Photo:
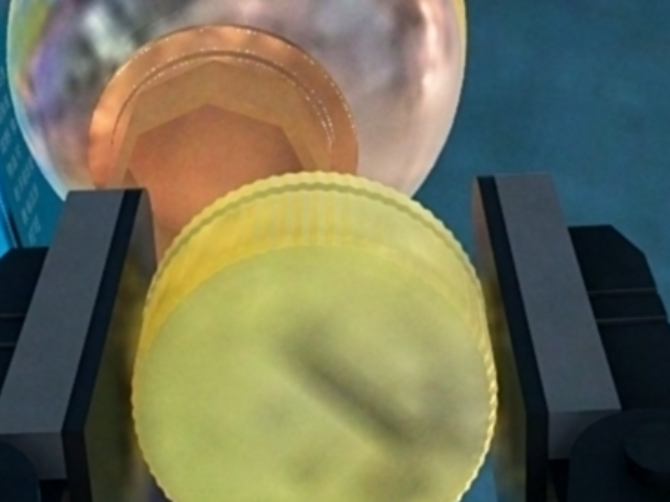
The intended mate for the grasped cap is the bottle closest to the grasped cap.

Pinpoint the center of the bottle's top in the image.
(215, 196)
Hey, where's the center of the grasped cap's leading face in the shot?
(316, 331)
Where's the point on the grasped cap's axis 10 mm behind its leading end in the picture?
(313, 386)
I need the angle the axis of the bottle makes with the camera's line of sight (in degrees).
25
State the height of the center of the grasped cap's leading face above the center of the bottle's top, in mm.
35.4
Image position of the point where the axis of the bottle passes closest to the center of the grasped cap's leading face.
(183, 362)
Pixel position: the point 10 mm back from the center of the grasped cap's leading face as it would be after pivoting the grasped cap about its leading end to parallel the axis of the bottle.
(313, 391)
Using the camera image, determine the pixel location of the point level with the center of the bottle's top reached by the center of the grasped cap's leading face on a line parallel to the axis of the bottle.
(323, 171)
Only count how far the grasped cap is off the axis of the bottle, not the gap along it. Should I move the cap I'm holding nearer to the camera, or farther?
I should move it farther.
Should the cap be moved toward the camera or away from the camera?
away from the camera
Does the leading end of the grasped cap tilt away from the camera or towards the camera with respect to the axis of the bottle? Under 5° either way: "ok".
ok
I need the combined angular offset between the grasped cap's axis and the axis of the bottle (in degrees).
3
